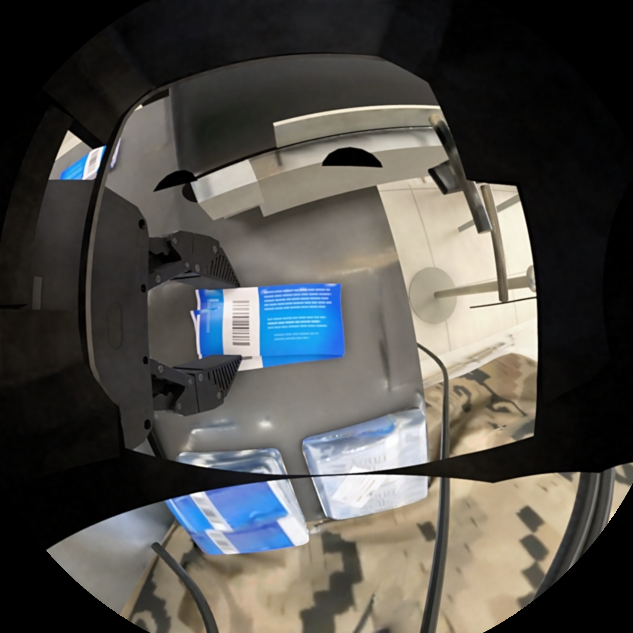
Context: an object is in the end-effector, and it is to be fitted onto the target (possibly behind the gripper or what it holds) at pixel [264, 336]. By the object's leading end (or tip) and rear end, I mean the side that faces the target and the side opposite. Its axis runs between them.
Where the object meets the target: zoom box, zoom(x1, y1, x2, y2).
zoom(130, 190, 410, 470)
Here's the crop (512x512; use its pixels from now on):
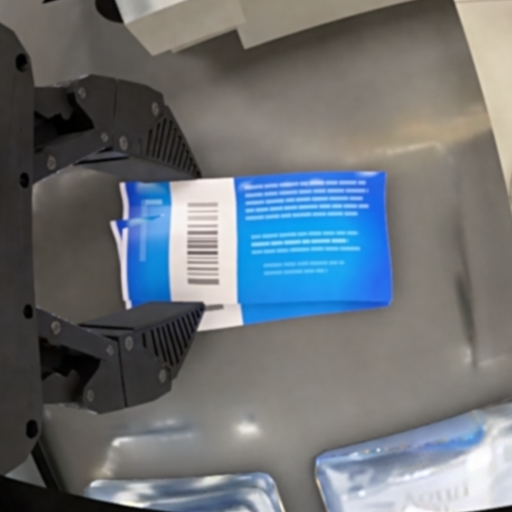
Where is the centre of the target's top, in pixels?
(246, 267)
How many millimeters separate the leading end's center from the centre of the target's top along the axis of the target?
Can't tell exactly when looking along the axis: about 0 to 19 mm. A side view would help.
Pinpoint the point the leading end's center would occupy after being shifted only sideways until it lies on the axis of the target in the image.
(244, 268)
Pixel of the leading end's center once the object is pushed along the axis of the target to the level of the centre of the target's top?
(247, 247)
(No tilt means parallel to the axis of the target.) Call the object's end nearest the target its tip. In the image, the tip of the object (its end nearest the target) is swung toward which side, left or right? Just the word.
right
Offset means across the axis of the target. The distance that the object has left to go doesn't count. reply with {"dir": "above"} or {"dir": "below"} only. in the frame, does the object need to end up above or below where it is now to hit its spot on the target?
{"dir": "below"}
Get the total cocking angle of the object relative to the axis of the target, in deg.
5°
